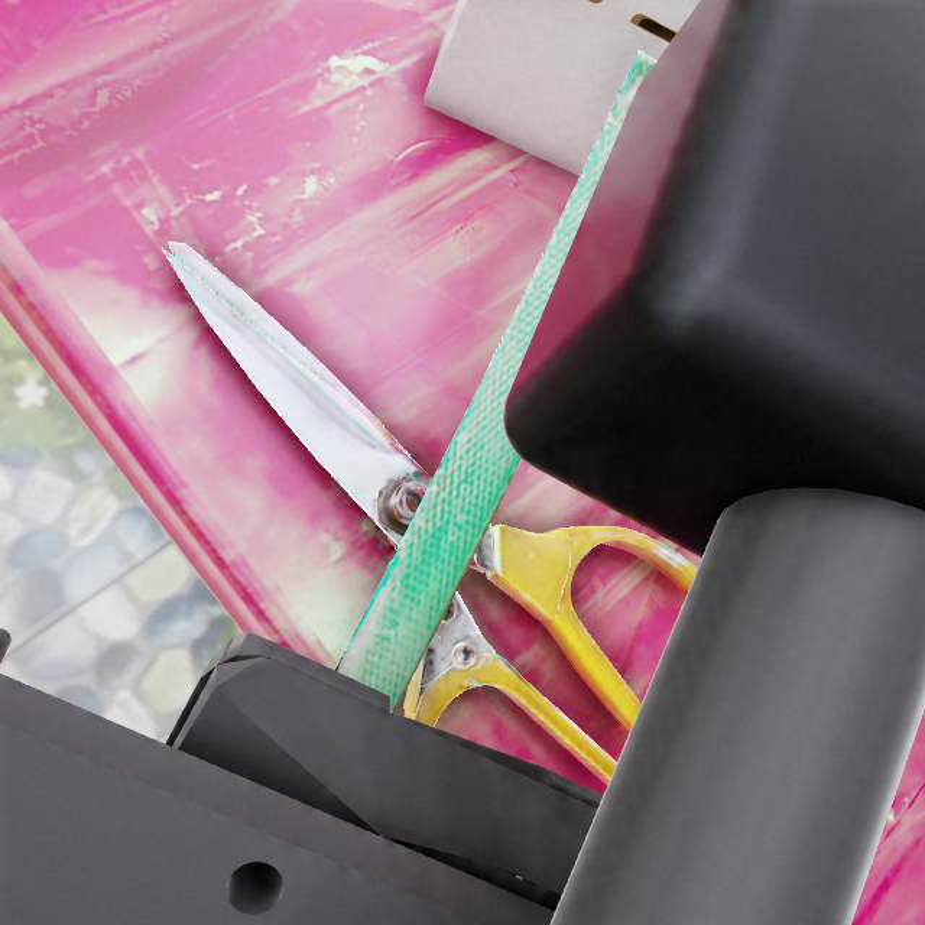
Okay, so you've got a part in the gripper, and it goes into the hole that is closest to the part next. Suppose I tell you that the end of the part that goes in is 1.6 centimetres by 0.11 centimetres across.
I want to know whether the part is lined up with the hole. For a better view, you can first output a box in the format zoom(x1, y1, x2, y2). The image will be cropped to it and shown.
zoom(580, 0, 730, 150)
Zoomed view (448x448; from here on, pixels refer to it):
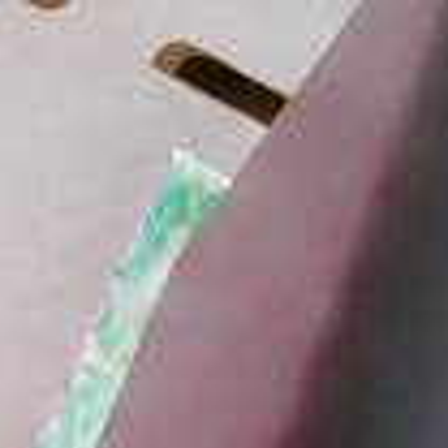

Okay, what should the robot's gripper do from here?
Swing the part's rear end 12° right and 7° toward the camera, pivoting on its leading end. Twist it 3° clockwise, as seen from its rear end. Then push it straight in.

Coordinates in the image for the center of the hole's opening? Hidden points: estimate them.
(281, 114)

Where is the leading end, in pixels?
(260, 206)

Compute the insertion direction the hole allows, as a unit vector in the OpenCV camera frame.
[0.25, -0.94, 0.24]

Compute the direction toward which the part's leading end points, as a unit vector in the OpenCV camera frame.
[0.44, -0.89, 0.08]

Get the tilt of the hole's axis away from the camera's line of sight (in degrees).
45°

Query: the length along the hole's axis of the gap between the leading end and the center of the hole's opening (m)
0.0087 m

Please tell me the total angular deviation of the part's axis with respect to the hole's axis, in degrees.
15°
